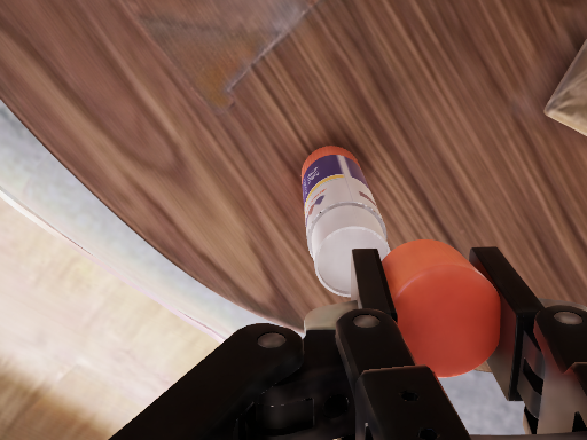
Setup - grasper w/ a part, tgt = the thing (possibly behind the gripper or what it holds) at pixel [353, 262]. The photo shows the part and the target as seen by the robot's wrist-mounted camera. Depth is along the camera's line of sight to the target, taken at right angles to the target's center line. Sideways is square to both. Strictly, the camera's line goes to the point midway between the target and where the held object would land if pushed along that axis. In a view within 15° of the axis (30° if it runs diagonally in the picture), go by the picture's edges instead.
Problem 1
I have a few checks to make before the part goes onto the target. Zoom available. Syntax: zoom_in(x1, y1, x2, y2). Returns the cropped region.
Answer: zoom_in(270, 120, 570, 420)
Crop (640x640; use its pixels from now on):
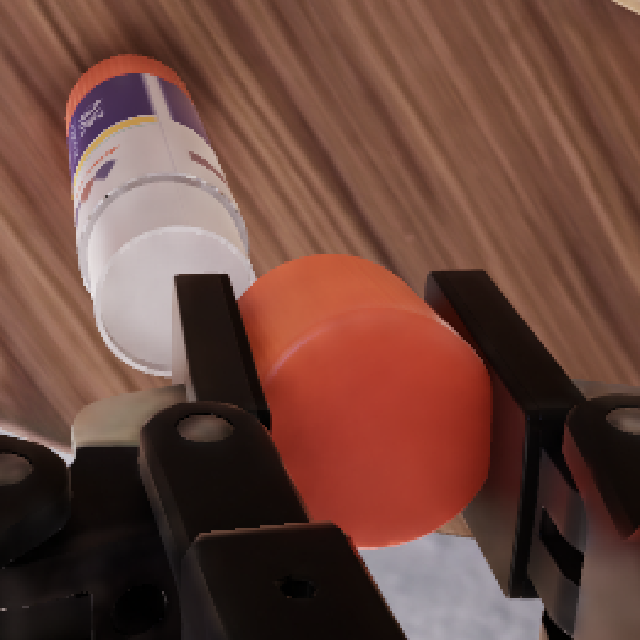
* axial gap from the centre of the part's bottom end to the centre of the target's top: 29.8 mm
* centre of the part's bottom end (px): (325, 360)
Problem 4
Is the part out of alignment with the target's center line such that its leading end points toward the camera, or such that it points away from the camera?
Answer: away
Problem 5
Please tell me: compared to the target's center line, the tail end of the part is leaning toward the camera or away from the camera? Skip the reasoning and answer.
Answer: toward
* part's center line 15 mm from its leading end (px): (353, 400)
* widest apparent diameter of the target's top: 166 px
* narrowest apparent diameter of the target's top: 149 px
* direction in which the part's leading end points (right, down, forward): [-0.01, -0.19, 0.98]
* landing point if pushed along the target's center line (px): (282, 267)
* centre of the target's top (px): (176, 303)
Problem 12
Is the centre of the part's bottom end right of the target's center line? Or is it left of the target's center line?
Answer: right
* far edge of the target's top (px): (202, 373)
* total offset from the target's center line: 15.9 mm
